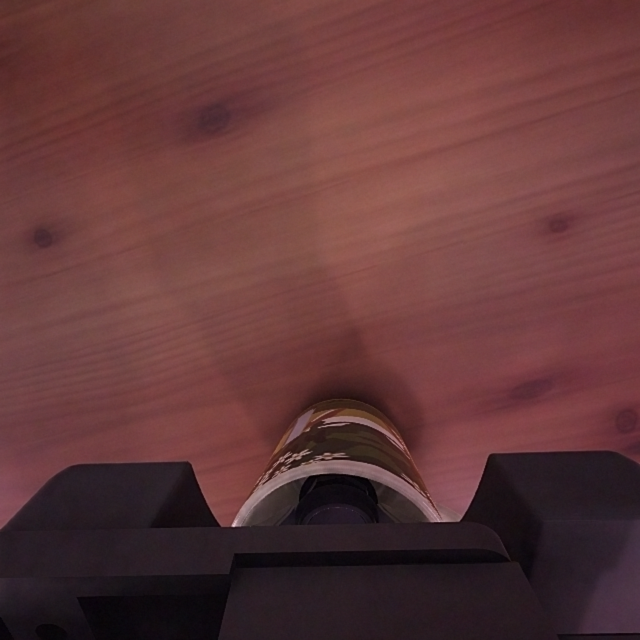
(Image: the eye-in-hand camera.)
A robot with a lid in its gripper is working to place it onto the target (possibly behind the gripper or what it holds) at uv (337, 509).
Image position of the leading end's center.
[336, 519]
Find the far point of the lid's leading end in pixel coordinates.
[334, 552]
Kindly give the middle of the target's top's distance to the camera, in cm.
16.8 cm
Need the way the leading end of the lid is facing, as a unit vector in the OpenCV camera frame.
[0.01, -0.27, 0.96]
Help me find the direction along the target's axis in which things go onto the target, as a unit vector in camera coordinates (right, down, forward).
[0.09, -0.12, 0.99]
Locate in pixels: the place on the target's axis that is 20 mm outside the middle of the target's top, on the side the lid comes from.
[335, 545]
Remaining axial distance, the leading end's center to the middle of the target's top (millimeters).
4.8 mm
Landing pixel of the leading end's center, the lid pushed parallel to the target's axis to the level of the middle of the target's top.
[336, 511]
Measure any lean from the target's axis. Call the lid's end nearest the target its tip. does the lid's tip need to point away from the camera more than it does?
yes
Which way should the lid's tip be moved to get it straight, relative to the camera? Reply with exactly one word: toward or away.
away
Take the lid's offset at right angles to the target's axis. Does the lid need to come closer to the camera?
Yes.
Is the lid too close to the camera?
No.
